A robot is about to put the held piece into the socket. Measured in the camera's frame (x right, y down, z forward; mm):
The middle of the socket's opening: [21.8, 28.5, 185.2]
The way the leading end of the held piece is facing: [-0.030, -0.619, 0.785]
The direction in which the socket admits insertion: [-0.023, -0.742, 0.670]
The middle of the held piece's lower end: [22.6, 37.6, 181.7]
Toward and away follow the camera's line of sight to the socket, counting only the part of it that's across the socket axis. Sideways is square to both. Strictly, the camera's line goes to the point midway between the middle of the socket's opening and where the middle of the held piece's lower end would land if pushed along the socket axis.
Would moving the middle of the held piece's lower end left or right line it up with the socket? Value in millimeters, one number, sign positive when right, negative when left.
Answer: 0.0
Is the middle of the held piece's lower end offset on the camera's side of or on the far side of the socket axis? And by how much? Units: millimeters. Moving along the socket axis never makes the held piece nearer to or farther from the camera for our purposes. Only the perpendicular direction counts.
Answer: far side, 3.6 mm
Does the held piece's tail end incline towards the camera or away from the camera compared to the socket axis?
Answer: towards
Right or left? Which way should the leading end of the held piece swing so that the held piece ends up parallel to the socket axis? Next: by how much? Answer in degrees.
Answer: right, 1.9°
